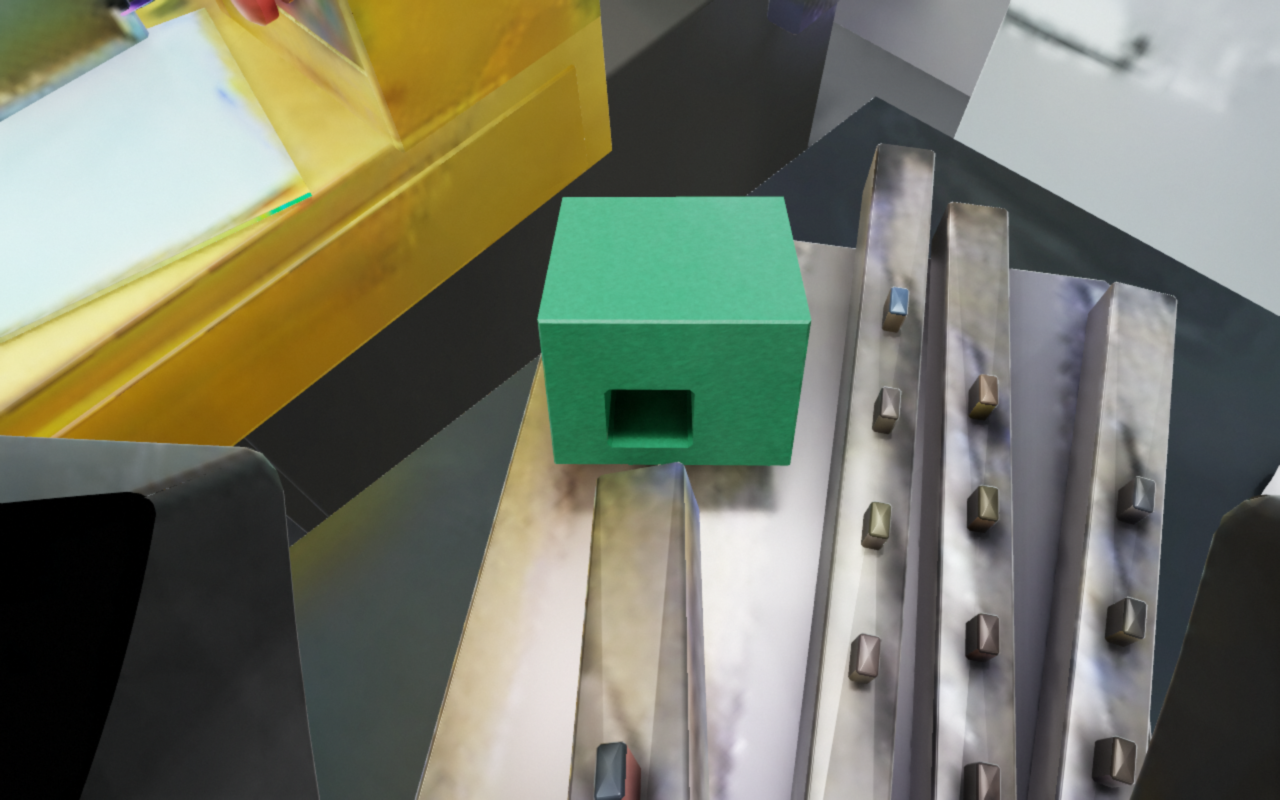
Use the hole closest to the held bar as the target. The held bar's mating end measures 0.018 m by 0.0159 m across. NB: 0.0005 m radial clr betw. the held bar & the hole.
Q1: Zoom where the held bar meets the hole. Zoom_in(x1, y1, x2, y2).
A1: zoom_in(290, 180, 910, 800)
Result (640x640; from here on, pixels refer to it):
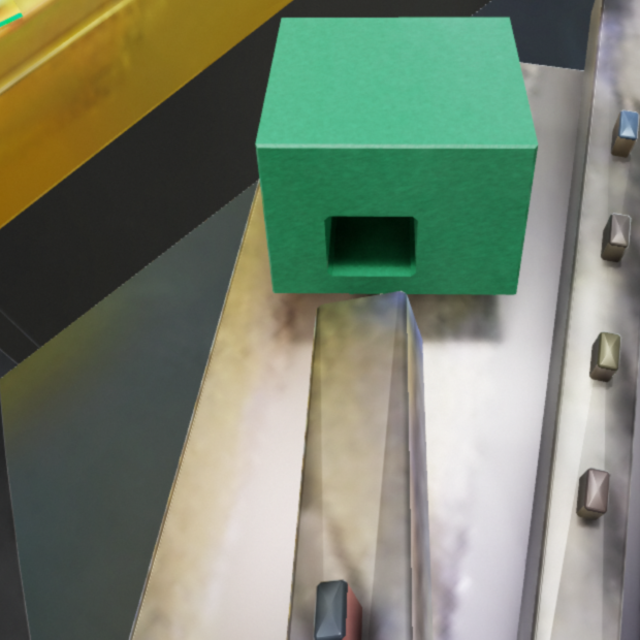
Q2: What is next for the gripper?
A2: Roll the held bar 15° clockwise, as seen from its rear end. Shift the held bar 4.4 mm towards the camera. Then push it straight in.
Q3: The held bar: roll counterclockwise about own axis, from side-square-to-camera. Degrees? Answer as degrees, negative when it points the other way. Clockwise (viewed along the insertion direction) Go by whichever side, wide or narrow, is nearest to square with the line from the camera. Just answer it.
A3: 16
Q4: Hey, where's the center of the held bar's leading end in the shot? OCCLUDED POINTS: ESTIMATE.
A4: (370, 321)
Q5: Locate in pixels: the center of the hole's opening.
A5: (371, 247)
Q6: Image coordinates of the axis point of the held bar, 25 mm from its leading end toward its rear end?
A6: (367, 427)
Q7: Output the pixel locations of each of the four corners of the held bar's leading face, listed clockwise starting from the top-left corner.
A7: (314, 301), (405, 286), (423, 339), (338, 353)
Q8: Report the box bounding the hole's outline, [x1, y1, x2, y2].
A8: [324, 216, 417, 276]
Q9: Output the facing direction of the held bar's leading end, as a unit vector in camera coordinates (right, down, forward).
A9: [0.03, -0.67, 0.75]
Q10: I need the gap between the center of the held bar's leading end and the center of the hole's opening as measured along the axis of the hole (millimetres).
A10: 17.0
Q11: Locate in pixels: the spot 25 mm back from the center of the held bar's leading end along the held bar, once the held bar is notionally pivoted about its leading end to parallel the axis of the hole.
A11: (367, 426)
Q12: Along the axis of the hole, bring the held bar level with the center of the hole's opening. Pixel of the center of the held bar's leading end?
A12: (371, 262)
